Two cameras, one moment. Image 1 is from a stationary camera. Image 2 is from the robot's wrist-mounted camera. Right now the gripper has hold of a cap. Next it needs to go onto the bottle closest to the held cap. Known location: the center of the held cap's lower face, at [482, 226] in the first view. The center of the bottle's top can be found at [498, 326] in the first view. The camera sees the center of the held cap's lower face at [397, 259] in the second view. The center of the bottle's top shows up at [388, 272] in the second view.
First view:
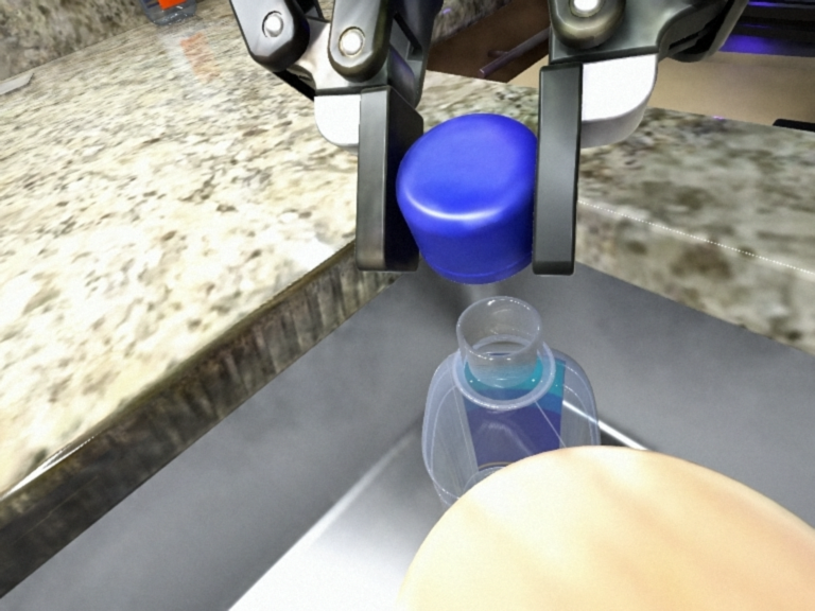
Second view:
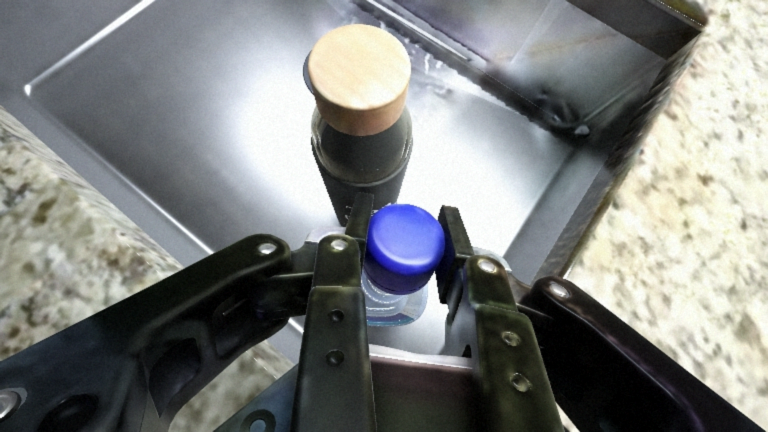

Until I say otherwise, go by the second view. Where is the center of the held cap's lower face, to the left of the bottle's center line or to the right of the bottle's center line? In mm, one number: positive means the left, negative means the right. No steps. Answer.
-1.5

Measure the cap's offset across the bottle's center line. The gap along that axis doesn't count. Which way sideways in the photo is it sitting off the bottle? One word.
right

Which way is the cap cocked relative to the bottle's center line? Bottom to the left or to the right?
left

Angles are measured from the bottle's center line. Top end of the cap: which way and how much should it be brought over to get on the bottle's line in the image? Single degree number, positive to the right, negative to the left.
-4°

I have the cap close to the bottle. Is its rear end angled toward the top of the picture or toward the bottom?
Top

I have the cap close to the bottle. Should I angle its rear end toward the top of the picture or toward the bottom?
Bottom

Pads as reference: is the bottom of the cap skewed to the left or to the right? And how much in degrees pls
0°

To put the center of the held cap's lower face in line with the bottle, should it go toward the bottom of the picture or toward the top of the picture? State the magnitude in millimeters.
2.4 mm down

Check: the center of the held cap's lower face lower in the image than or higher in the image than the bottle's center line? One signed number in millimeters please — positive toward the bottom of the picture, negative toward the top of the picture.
-2.4
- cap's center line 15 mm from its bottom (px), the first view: [470, 185]
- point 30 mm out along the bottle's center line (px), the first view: [491, 247]
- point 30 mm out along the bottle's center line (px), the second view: [392, 267]
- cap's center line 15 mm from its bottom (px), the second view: [403, 242]
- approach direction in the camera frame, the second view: [-0.05, 0.27, 0.96]
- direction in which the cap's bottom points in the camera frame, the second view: [-0.11, 0.55, 0.83]
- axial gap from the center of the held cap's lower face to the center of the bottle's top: 38.4 mm
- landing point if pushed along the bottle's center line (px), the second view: [391, 268]
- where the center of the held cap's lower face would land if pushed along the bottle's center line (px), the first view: [493, 332]

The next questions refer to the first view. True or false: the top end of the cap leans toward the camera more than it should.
True
